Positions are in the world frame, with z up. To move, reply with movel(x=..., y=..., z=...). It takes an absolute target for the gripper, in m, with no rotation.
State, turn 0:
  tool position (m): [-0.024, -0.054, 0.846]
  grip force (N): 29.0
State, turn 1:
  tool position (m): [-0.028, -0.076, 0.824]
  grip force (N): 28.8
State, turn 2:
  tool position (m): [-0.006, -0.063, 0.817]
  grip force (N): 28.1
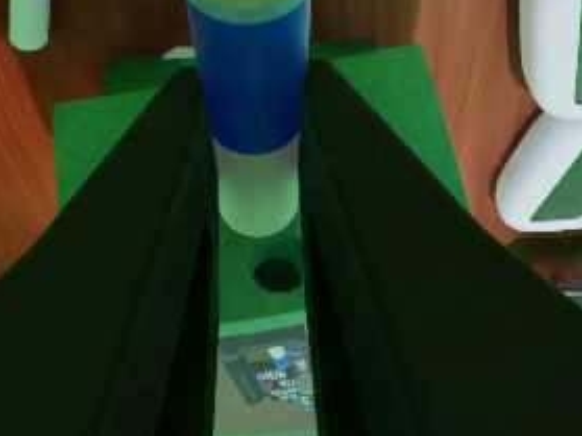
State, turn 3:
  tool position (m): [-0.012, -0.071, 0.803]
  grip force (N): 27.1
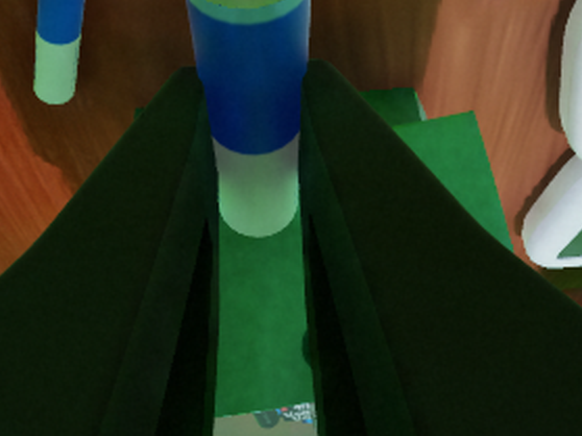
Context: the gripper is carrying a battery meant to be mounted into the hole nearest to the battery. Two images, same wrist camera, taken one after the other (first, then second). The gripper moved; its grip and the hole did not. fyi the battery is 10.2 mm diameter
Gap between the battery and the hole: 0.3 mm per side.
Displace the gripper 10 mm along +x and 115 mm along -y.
movel(x=-0.002, y=-0.186, z=0.803)
